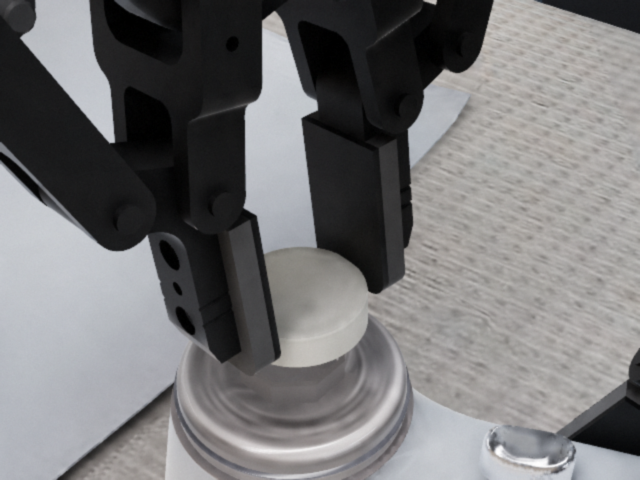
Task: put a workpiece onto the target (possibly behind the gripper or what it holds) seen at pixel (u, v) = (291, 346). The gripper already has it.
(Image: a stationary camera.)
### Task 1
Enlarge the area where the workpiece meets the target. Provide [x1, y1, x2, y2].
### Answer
[210, 250, 420, 460]
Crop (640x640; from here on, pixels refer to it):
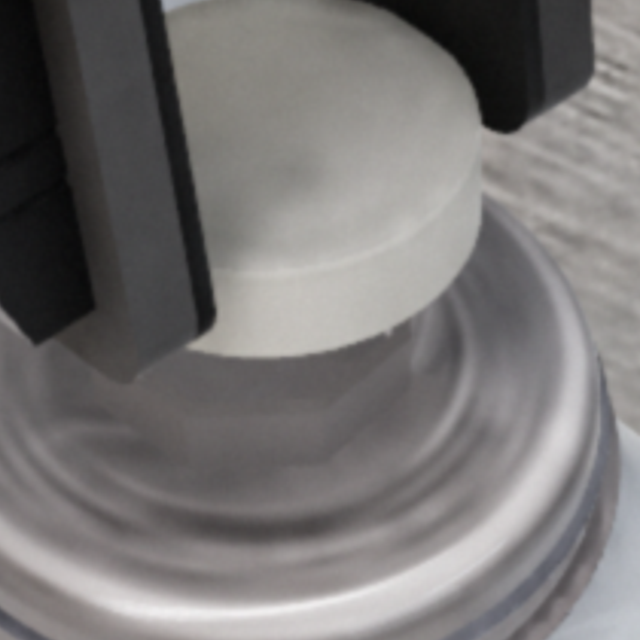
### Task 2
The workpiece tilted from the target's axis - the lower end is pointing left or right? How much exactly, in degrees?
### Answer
2 degrees right
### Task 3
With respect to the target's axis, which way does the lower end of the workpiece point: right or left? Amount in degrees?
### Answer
2 degrees right
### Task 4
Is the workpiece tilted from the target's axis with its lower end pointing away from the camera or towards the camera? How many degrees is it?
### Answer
2 degrees towards
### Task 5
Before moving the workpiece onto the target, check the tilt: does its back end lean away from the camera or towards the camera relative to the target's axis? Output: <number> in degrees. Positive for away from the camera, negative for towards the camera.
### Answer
2
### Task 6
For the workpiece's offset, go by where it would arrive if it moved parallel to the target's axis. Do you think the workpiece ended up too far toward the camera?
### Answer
No
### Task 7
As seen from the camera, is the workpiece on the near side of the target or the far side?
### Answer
far
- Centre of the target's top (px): (248, 295)
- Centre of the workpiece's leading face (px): (272, 206)
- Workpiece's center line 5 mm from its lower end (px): (269, 155)
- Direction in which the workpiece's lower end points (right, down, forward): [0.04, 0.78, 0.63]
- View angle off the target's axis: 43 degrees
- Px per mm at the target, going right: 13.7
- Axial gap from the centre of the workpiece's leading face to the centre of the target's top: 7 mm
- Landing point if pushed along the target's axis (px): (273, 274)
